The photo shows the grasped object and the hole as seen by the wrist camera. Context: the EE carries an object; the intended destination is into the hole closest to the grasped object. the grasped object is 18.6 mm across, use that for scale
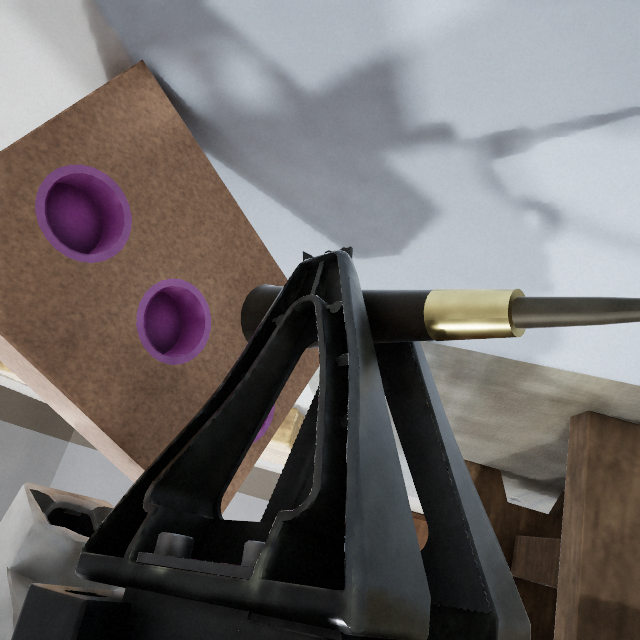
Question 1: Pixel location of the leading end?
[262, 319]

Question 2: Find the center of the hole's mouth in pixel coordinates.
[175, 321]

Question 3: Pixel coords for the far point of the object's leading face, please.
[285, 318]

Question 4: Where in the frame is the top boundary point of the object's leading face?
[261, 287]

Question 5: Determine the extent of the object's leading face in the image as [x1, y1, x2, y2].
[237, 287, 285, 350]

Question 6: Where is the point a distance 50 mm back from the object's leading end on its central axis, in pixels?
[420, 315]

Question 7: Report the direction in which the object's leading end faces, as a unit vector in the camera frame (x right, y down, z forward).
[-0.73, 0.02, 0.68]

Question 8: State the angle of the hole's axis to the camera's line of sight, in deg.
33 deg

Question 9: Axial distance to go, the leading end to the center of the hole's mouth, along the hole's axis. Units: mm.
49 mm

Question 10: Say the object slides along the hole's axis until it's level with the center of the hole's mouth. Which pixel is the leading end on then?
[164, 323]

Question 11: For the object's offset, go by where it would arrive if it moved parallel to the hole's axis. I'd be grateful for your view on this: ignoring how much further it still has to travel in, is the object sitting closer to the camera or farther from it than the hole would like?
closer

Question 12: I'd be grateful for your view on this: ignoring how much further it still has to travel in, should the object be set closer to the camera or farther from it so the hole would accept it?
farther

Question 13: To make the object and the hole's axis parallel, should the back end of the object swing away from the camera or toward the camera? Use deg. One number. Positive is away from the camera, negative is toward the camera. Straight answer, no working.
1

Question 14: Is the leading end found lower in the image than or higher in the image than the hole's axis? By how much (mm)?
0 mm

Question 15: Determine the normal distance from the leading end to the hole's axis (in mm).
4 mm
